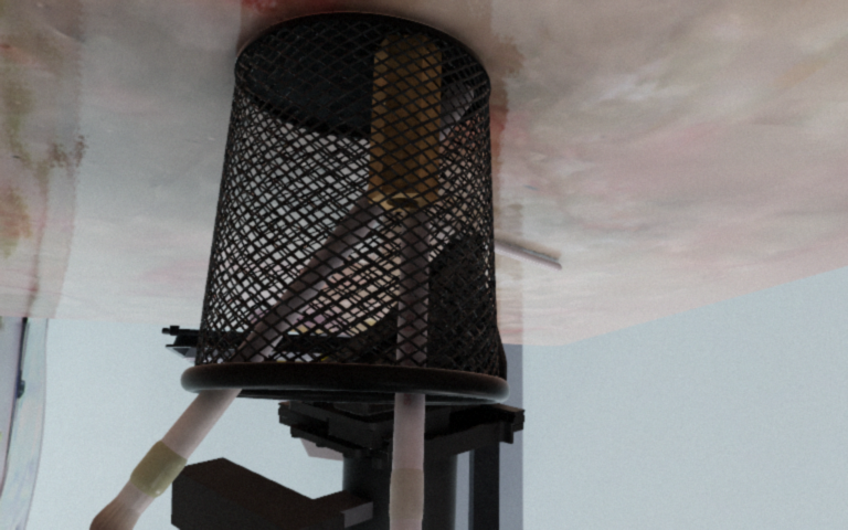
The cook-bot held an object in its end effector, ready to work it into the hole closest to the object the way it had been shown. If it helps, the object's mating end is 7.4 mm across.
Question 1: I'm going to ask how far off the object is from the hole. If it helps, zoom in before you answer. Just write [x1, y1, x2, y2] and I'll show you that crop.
[370, 180, 520, 330]
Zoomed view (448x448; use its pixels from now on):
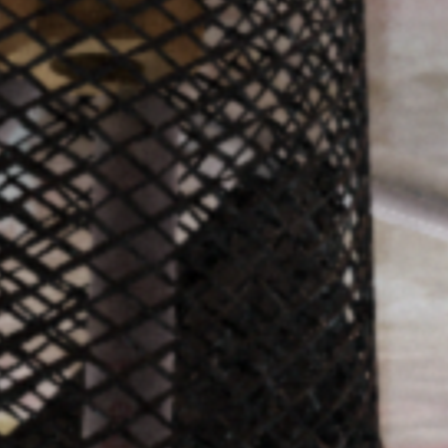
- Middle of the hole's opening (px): (97, 67)
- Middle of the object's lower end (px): (138, 90)
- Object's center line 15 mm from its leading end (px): (133, 241)
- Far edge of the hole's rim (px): (97, 82)
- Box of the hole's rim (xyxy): [49, 52, 145, 82]

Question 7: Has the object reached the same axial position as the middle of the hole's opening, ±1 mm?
Yes
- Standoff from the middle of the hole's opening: 0.8 mm
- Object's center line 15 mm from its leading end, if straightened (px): (133, 253)
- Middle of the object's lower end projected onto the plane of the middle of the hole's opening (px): (139, 80)

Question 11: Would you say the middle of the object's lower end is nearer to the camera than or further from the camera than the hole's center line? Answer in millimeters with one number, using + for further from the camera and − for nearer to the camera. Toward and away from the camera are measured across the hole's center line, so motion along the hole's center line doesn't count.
3.4

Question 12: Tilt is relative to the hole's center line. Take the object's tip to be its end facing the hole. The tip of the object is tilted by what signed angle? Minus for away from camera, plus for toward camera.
-12°

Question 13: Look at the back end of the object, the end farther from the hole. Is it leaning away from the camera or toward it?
Toward it

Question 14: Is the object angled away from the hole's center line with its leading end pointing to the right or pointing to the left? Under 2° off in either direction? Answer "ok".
ok
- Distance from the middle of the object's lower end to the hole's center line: 5.0 mm
